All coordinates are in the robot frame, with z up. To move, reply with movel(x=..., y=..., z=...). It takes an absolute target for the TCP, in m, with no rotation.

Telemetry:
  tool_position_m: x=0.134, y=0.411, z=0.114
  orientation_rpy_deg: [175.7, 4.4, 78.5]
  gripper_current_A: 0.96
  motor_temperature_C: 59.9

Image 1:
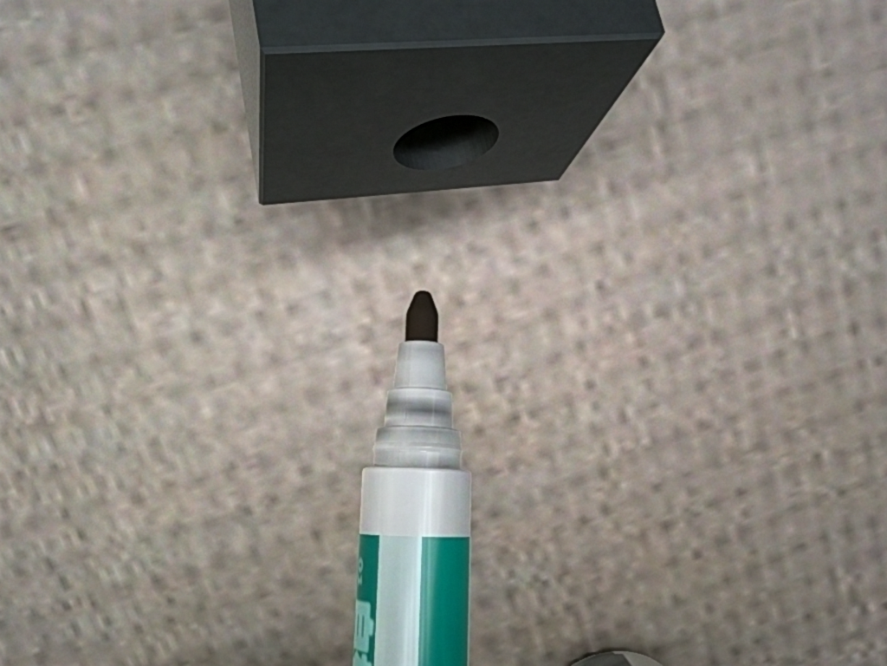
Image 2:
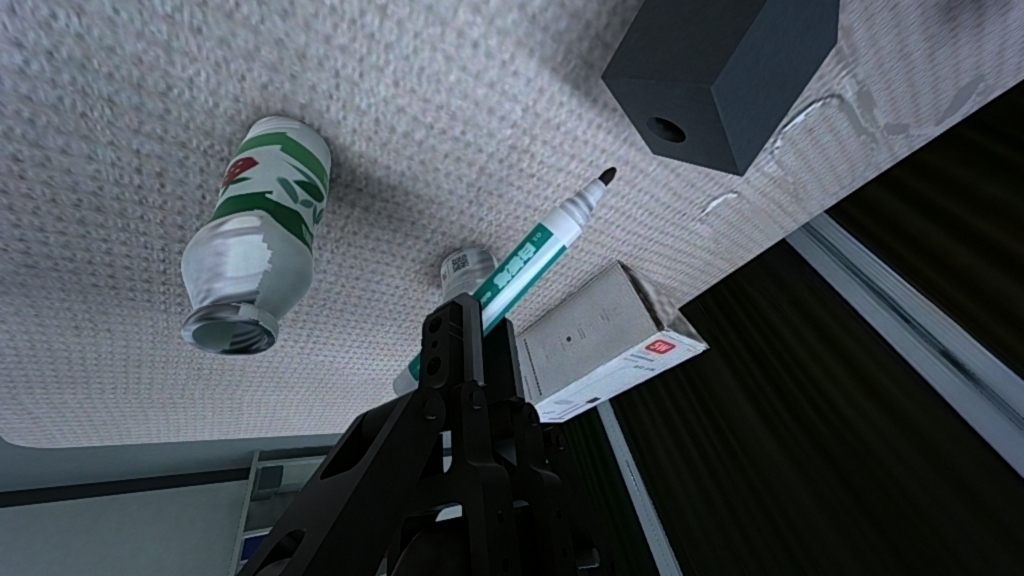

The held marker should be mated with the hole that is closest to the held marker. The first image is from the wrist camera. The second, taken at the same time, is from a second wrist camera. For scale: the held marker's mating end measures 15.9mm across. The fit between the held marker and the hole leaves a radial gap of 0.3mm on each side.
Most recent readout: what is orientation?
[175.7, 4.4, 78.5]
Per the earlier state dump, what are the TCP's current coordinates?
x=0.134, y=0.411, z=0.114
